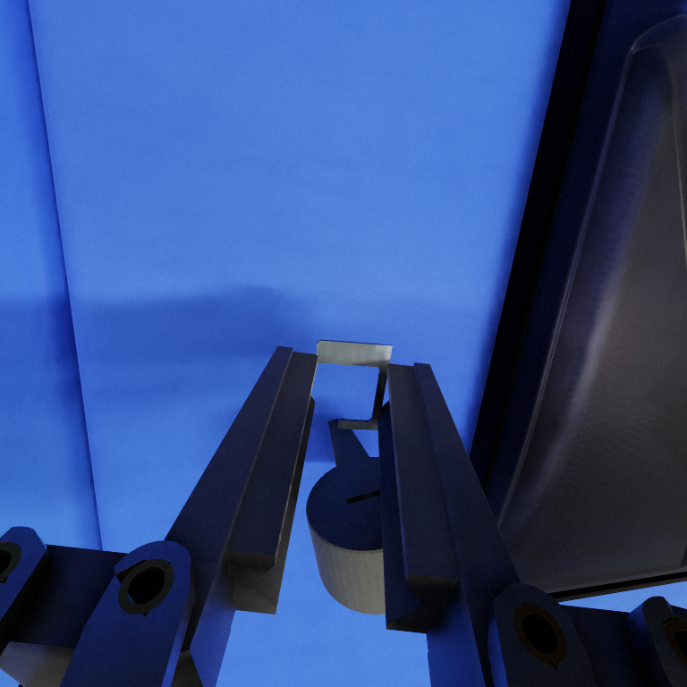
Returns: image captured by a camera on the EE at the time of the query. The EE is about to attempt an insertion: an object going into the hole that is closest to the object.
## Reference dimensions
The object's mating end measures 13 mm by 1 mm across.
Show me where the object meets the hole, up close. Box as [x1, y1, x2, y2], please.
[210, 300, 430, 520]
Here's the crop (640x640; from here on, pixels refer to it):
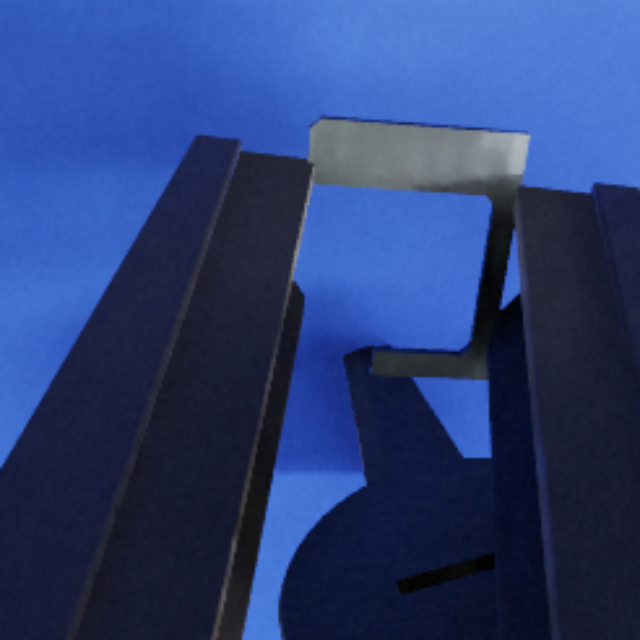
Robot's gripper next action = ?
Swing the object's tail end 15 degrees left and 3 degrees away from the camera, pivoting on its leading end. Roll it 7 degrees counterclockwise, as seen from its tail end. Move the object 1.6 mm toward the camera. Then slide it straight in.
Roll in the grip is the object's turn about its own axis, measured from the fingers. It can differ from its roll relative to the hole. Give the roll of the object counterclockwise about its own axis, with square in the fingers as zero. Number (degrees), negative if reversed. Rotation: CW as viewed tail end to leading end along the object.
7
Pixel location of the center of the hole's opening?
[457, 570]
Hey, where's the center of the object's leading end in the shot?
[429, 375]
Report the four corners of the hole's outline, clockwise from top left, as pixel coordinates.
[395, 580], [513, 547], [520, 560], [400, 595]
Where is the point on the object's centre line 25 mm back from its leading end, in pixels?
[460, 165]
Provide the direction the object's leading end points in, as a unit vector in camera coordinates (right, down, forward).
[-0.11, 0.94, 0.33]
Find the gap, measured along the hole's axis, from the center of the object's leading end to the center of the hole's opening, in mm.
25.1 mm
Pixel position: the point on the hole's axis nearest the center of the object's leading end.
[429, 383]
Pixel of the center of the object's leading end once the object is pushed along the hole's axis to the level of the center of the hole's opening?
[457, 560]
